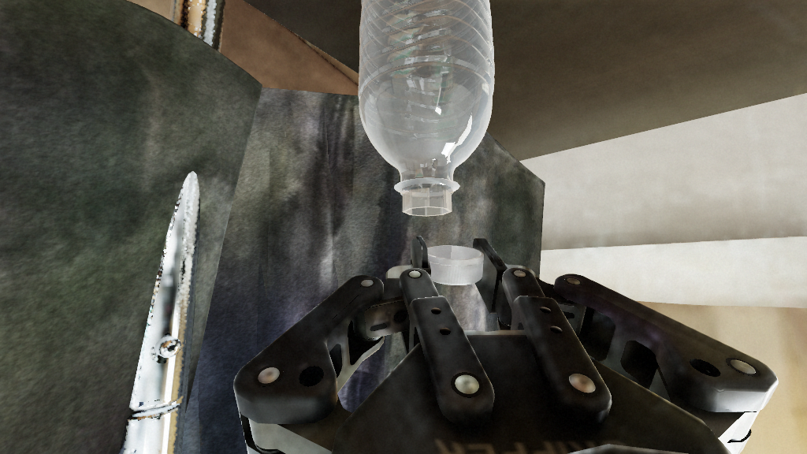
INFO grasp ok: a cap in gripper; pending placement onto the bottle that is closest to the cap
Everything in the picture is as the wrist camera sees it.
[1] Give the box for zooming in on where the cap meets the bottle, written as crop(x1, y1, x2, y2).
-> crop(340, 140, 520, 320)
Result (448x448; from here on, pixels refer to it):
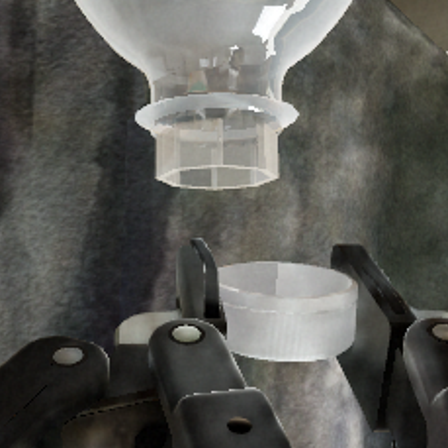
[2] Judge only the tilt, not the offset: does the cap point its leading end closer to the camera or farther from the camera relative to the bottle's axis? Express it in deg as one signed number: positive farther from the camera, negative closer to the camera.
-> -18
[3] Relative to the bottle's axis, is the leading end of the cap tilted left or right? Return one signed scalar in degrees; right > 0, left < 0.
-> 3
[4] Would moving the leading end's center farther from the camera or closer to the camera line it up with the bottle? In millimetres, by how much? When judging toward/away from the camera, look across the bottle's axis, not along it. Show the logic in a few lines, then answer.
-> Leading end at [282, 278], bottle at [217, 178]
Gap along the axis ≈ 18.7 mm
Pushed straight on, it lands at [279, 182]
Its miss has a component of 6.2 px farther from the camera
Scale that way ≈ 1.03 px/mm
Offset = 6.2 / 1.03 = 6.0 mm
=> 6.0 mm closer
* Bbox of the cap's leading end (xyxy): [207, 261, 358, 297]
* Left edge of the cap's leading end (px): [207, 275]
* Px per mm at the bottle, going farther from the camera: 1.1
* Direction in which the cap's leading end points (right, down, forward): [0.02, -0.99, -0.16]
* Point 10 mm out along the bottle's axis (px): [218, 230]
